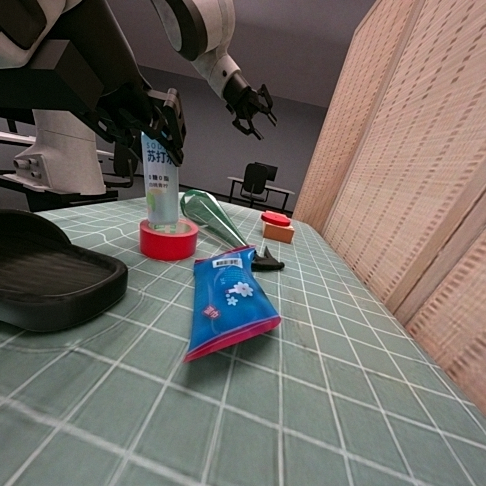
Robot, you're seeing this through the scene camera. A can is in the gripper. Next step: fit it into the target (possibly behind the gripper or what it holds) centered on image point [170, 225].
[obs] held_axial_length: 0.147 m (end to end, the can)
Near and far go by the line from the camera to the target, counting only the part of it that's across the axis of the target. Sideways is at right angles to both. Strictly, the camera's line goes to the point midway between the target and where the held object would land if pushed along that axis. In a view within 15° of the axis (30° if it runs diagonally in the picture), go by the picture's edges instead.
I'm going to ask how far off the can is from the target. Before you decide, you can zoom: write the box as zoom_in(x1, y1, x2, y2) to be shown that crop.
zoom_in(90, 100, 250, 260)
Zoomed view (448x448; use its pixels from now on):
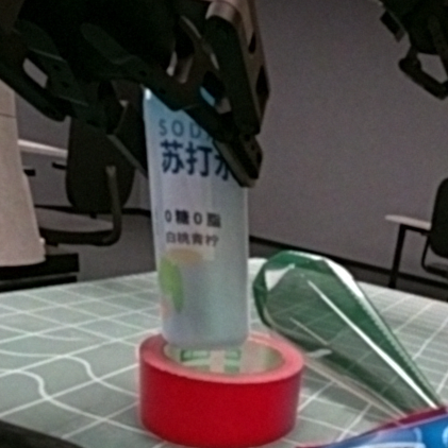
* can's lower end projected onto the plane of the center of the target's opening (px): (207, 354)
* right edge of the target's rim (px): (283, 357)
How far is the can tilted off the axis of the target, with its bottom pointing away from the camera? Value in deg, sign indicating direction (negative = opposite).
-9
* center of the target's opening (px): (226, 352)
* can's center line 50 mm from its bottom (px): (204, 265)
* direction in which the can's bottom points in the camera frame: [-0.08, 0.96, 0.27]
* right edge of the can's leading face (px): (244, 345)
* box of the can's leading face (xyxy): [169, 339, 244, 351]
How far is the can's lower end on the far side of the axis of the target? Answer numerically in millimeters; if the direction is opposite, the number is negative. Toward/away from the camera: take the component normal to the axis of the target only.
-6.1
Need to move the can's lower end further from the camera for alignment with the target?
yes
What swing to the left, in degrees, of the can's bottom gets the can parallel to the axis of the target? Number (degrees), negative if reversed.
5
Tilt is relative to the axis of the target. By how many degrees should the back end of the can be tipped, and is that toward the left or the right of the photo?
5°, toward the right.
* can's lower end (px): (208, 345)
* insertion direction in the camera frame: [-0.22, 0.90, 0.37]
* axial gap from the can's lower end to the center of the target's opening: 6.1 mm
